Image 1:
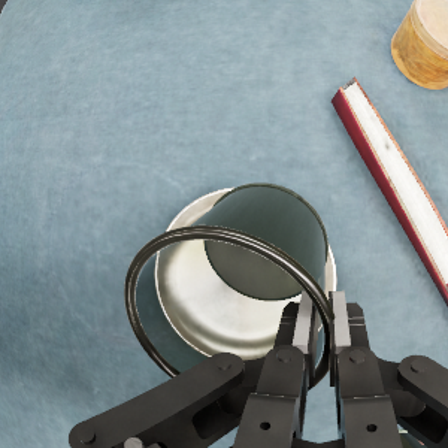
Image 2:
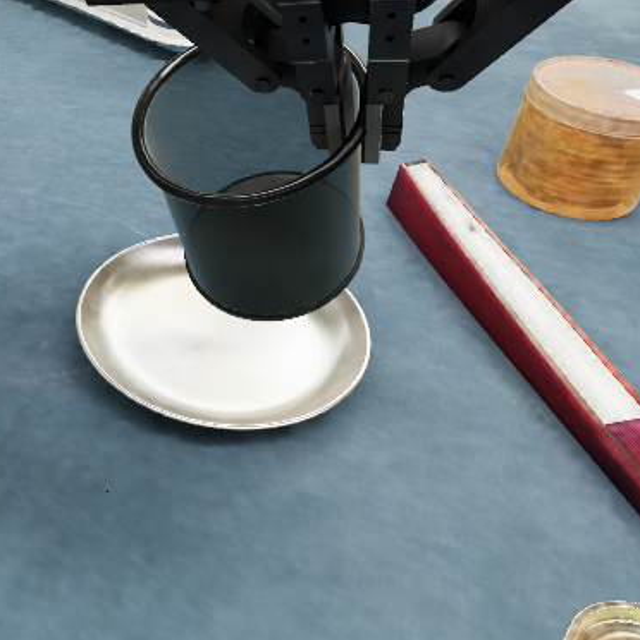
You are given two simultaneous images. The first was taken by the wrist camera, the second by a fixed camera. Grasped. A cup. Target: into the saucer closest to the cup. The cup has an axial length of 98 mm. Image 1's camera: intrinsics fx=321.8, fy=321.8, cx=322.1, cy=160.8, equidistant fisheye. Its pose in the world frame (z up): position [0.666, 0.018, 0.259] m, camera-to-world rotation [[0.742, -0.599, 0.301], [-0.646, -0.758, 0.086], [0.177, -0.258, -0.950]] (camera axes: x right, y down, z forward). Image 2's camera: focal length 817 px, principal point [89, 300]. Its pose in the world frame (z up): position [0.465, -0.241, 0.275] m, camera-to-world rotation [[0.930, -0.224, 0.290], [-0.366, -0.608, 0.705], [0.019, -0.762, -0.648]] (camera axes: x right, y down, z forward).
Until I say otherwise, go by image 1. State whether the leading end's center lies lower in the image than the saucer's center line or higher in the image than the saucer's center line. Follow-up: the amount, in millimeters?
higher, 27 mm
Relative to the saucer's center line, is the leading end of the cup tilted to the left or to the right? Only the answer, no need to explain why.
right
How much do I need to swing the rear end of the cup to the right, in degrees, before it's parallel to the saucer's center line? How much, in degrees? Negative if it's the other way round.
11
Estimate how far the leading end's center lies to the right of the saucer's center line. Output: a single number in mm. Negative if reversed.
15
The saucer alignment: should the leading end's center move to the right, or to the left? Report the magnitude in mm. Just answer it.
left, 15 mm
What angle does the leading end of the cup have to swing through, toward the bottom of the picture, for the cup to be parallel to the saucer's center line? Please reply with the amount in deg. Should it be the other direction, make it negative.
23
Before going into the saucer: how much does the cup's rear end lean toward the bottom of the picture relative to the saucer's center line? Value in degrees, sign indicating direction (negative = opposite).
23
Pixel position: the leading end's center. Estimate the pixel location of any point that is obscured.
[264, 244]
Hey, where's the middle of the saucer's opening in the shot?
[243, 279]
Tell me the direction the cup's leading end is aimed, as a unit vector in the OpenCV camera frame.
[0.04, -0.13, 0.99]
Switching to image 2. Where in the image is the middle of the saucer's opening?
[220, 317]
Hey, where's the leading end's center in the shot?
[272, 245]
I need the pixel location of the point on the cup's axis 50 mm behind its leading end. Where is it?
[258, 181]
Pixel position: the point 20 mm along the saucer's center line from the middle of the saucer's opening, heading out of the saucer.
[226, 285]
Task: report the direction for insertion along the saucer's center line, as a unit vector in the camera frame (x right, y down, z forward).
[-0.02, 0.76, 0.65]
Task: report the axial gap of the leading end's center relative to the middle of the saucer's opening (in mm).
29 mm
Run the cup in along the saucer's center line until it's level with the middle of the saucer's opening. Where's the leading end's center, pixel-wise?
[262, 291]
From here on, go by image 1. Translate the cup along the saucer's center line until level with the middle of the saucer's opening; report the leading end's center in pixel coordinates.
[264, 244]
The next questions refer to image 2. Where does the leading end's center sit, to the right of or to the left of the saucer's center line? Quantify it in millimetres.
right, 18 mm
